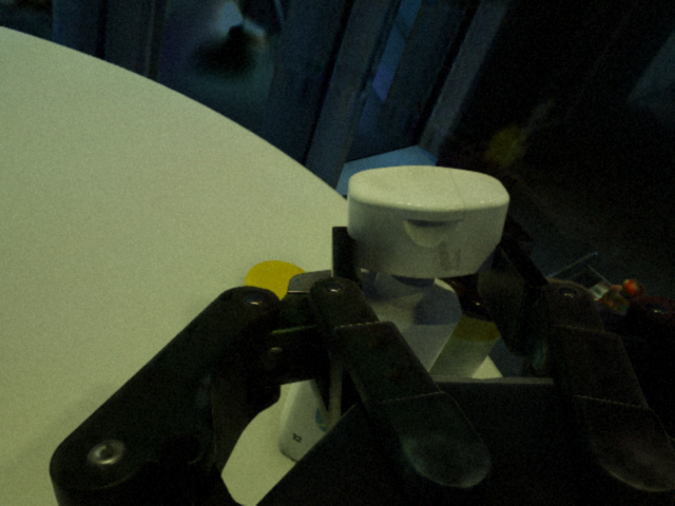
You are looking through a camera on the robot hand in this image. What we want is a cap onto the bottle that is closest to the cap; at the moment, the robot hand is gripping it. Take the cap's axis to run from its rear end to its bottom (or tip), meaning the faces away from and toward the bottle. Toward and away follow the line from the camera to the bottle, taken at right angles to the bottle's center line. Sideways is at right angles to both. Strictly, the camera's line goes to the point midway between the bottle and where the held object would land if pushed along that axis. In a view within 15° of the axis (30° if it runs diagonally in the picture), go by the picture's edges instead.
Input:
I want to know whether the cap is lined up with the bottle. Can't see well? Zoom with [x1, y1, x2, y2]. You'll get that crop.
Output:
[310, 150, 550, 390]
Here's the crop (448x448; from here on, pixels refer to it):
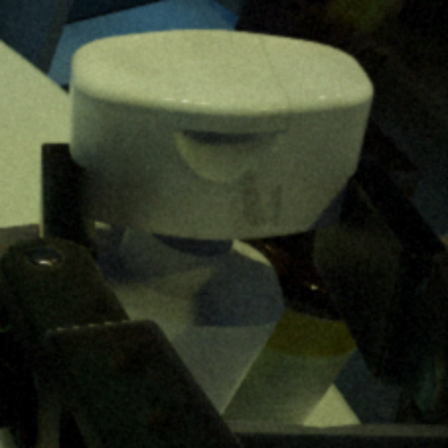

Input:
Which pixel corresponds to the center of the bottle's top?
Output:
[186, 220]

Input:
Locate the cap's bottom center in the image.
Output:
[204, 190]

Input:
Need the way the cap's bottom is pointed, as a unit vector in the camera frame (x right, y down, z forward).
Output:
[-0.03, 0.85, 0.52]

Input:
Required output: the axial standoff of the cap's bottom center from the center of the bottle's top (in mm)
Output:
9

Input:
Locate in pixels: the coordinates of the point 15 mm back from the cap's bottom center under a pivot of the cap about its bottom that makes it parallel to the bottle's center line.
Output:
[239, 119]

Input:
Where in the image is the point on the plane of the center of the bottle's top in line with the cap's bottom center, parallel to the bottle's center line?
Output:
[185, 231]

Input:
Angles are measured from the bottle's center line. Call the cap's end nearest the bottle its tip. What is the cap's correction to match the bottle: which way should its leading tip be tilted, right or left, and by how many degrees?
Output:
Left, 16 degrees

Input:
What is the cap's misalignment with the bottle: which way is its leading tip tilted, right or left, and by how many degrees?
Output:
Right, 16 degrees

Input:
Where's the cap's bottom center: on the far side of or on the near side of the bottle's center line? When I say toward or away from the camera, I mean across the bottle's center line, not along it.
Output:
Near side

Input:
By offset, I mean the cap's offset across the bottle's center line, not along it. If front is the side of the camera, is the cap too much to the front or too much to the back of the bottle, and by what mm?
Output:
Too much to the front, 3 mm.
